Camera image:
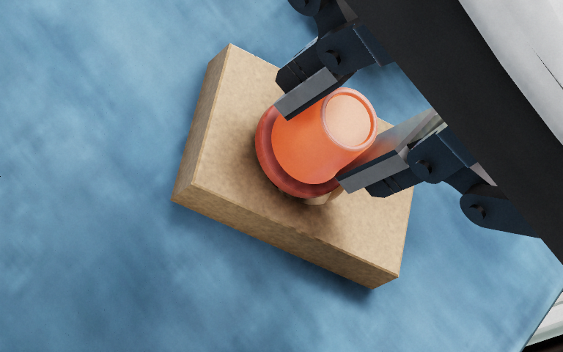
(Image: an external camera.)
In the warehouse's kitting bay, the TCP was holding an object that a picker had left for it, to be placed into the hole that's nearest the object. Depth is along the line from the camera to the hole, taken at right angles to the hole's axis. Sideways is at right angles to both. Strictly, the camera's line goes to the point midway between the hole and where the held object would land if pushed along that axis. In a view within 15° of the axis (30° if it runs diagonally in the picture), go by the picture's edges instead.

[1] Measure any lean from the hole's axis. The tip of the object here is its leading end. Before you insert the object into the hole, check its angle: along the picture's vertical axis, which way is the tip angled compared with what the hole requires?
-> Up
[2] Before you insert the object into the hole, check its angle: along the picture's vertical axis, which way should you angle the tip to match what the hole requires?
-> Down
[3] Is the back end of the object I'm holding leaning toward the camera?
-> Yes.
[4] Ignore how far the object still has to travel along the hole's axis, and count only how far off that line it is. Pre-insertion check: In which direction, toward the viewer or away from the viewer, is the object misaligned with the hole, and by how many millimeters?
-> Toward the viewer, 3.3 mm
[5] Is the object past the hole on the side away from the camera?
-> No
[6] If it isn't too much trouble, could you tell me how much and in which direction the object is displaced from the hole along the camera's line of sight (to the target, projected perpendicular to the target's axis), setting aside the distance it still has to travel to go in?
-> 3.3 mm toward the camera
